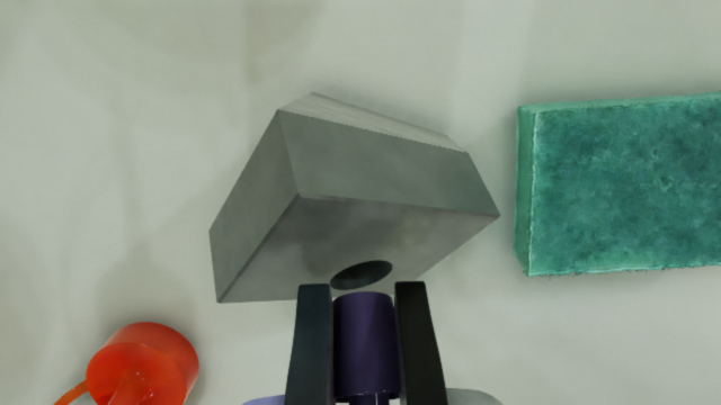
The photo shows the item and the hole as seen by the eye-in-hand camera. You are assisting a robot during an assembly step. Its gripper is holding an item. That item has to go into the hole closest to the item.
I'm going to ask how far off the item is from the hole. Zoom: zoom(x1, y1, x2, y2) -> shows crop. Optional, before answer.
zoom(240, 175, 470, 405)
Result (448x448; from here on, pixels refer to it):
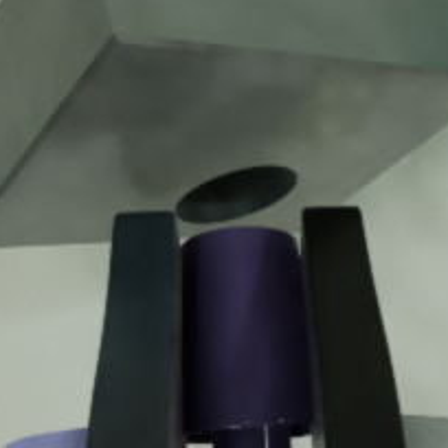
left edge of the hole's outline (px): [175, 214]
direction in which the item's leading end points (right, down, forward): [-0.06, -0.86, 0.50]

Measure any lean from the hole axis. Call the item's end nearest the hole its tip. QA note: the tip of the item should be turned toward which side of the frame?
Left

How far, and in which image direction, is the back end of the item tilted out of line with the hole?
12.2° to the left
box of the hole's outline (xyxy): [175, 165, 297, 223]
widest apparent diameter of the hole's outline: 127 px
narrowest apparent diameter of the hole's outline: 46 px
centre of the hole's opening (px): [236, 196]
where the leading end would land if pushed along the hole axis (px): [218, 175]

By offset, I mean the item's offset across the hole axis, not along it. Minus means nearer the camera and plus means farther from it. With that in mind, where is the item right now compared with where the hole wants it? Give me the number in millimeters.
-9.7 mm

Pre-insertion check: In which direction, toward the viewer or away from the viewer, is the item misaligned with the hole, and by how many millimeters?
Toward the viewer, 9.7 mm
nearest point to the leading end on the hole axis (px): [256, 261]

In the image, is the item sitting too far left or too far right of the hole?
Left

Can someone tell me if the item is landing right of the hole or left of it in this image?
It's landing left of it.
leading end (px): [238, 244]
